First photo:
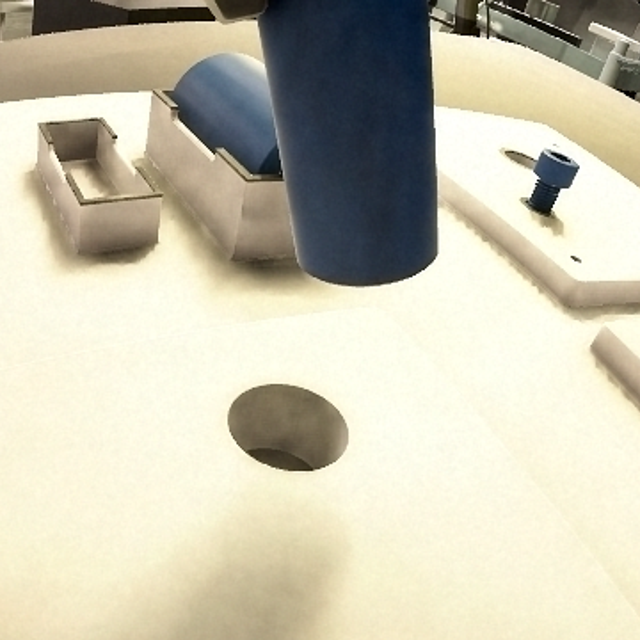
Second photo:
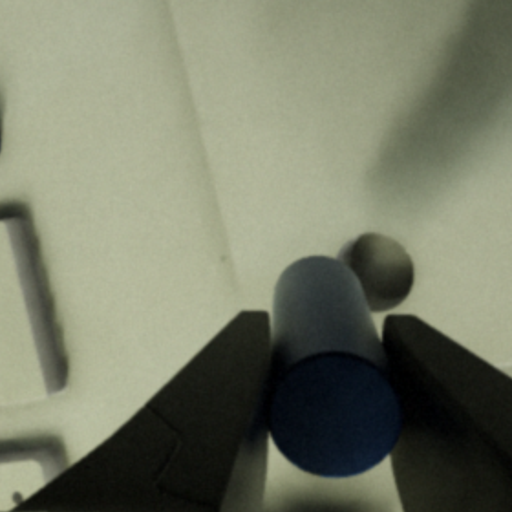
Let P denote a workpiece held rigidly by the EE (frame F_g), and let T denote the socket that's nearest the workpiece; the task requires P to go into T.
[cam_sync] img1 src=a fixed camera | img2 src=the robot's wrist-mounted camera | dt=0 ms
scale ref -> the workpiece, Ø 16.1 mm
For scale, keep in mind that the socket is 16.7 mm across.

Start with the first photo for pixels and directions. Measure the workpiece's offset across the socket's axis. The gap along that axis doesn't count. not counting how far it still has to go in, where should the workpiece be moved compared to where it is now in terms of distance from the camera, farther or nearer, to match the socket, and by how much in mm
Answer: nearer, 2.3 mm
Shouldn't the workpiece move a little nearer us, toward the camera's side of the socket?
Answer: Yes
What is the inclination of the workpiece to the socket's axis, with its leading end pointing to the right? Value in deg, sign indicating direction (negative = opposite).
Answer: 19
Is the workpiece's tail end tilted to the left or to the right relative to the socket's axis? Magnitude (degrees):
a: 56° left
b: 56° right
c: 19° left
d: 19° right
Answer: c
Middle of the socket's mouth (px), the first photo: (289, 424)
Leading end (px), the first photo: (367, 253)
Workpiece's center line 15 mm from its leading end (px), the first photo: (355, 130)
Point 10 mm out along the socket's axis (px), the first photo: (304, 368)
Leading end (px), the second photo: (317, 298)
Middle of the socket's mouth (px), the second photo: (373, 272)
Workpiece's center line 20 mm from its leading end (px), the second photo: (323, 335)
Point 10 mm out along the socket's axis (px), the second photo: (361, 280)
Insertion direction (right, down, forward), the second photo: [0.40, -0.09, 0.91]
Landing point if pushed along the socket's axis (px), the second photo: (354, 274)
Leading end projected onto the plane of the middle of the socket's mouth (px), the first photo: (315, 420)
